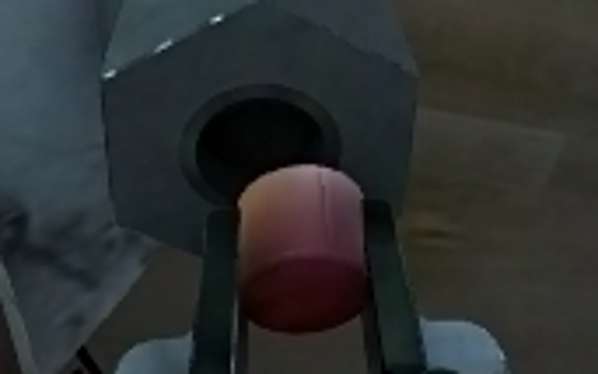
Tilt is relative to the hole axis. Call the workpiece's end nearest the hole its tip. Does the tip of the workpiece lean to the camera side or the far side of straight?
It leans to the camera side, by 10.4°.

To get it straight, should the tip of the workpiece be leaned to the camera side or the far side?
Lean it 10.4° to the far side.

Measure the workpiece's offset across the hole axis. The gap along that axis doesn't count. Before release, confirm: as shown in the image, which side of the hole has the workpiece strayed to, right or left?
Right

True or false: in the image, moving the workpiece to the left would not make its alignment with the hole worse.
True

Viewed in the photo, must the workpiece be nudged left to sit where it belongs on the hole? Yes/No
Yes
